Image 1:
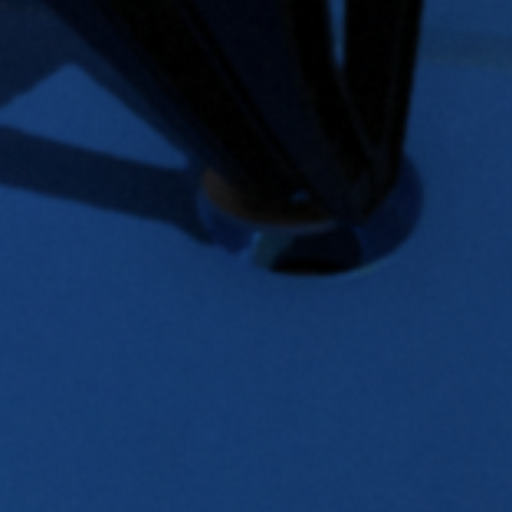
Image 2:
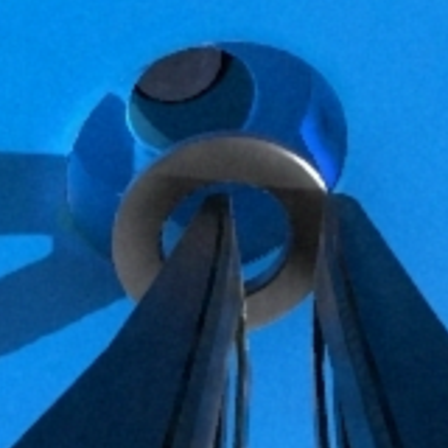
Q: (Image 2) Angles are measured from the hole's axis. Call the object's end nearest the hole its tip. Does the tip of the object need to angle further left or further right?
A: Further left

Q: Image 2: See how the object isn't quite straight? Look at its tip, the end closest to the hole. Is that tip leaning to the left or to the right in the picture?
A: Right

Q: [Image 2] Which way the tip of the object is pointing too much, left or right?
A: It points too much to the right.

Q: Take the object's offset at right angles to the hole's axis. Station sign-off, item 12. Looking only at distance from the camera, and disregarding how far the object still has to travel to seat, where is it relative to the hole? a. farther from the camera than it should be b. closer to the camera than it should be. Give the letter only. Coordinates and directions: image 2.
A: a

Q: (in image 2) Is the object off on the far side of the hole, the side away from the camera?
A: Yes

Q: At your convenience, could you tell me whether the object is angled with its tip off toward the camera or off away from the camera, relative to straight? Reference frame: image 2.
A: Away

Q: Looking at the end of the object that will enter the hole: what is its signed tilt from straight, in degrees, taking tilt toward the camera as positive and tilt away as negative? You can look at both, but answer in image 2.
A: -10°

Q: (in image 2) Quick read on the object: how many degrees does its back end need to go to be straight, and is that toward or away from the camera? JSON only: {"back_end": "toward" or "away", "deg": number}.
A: {"back_end": "away", "deg": 10}
